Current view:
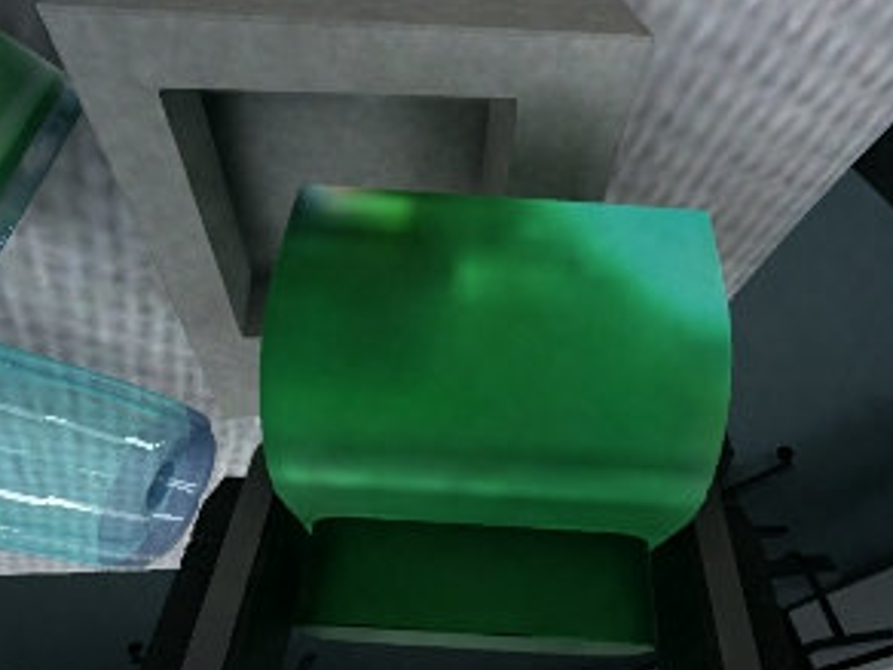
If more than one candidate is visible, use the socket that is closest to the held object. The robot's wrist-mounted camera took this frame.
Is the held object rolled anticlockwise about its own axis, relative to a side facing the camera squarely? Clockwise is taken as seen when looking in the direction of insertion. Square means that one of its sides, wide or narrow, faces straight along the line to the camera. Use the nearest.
No

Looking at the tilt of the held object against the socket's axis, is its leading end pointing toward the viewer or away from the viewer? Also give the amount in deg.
8° toward

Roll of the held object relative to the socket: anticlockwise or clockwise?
Anticlockwise

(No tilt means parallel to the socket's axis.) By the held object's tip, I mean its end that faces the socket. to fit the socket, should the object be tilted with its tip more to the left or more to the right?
left
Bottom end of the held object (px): (493, 318)
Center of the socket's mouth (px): (359, 236)
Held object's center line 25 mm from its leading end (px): (487, 435)
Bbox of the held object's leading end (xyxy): [296, 183, 711, 400]
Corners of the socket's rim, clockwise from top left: (156, 87), (519, 98), (484, 327), (242, 338)
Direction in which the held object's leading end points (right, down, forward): [0.05, -0.86, 0.51]
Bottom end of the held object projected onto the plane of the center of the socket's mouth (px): (471, 228)
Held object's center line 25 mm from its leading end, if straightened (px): (518, 424)
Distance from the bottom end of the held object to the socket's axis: 25.2 mm
